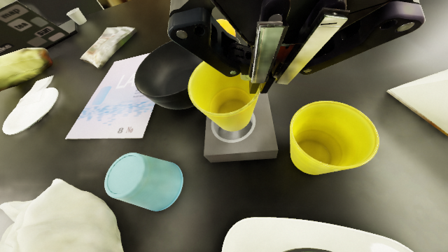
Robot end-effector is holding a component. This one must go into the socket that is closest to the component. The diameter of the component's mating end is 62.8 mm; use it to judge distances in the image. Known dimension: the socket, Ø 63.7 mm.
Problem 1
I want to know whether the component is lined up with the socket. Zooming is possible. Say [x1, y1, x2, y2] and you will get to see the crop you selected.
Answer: [200, 20, 330, 150]
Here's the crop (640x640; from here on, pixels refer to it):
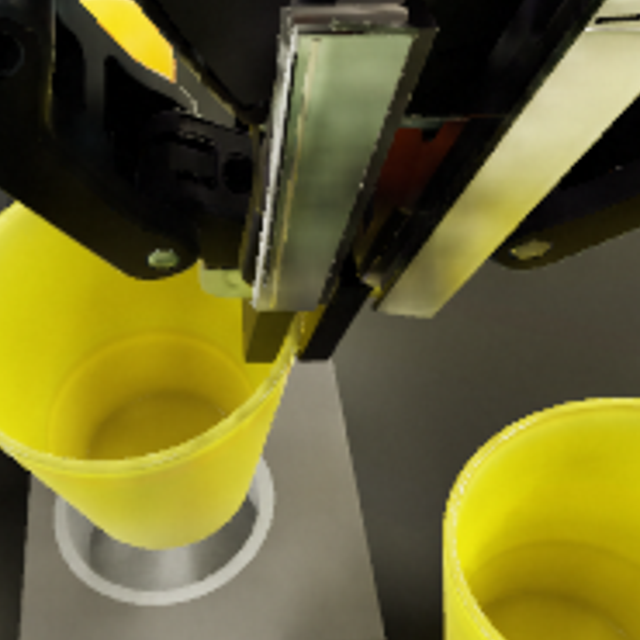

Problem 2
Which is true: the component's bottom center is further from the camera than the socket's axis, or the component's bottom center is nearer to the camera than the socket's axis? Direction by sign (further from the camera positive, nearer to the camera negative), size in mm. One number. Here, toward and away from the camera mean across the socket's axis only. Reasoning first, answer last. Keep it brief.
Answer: Bottom at (163, 467), socket at (160, 502)
Gap along the axis ≈ 14.1 mm
Pushed straight in, it lands at (170, 491)
Its miss has a component of 7.5 px further from the camera
Scale that way ≈ 2.57 px/mm
Offset = 7.5 / 2.57 = 2.9 mm
Answer: 2.9

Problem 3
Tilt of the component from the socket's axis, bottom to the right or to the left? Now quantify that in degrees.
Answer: 0°

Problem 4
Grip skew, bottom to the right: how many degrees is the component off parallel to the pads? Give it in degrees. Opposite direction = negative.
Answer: 8

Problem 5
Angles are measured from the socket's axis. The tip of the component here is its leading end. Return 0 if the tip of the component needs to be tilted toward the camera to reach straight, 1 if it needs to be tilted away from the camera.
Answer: 0

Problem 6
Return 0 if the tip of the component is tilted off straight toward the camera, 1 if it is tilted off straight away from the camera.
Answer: 1

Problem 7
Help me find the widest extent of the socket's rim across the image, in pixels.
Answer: 196 px

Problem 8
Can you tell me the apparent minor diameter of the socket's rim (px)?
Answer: 164 px

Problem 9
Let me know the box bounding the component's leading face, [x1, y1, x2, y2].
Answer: [78, 390, 252, 550]

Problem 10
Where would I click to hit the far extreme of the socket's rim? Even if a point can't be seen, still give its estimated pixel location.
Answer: (137, 428)

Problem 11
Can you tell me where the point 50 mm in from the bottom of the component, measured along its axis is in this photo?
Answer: (139, 383)

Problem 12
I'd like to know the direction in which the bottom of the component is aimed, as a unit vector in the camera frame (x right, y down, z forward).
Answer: [0.18, 0.35, 0.92]

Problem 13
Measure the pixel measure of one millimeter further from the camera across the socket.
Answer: 2.6

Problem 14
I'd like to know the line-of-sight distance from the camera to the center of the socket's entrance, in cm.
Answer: 24.3 cm

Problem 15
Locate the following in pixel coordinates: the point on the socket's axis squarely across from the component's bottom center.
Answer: (152, 479)
